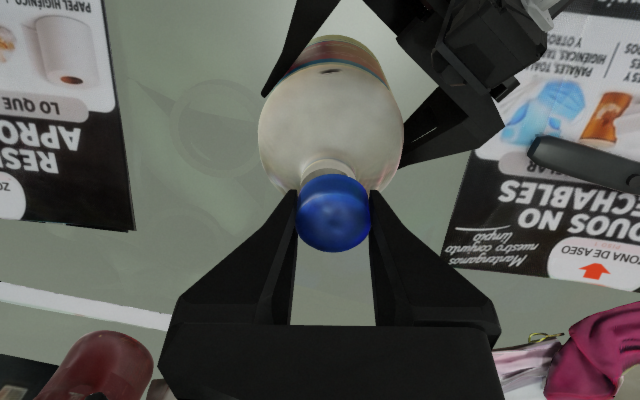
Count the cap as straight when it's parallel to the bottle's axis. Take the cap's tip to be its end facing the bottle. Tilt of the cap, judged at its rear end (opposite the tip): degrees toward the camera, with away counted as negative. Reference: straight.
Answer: -9°
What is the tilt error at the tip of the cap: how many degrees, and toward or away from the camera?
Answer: 9° toward the camera
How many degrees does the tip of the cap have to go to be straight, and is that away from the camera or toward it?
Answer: 9°, away from the camera
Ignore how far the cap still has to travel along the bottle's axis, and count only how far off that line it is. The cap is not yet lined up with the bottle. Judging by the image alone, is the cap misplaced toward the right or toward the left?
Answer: Toward the right
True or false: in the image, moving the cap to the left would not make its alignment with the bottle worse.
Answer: True
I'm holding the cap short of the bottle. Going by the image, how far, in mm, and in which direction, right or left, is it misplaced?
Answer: 2.2 mm, right
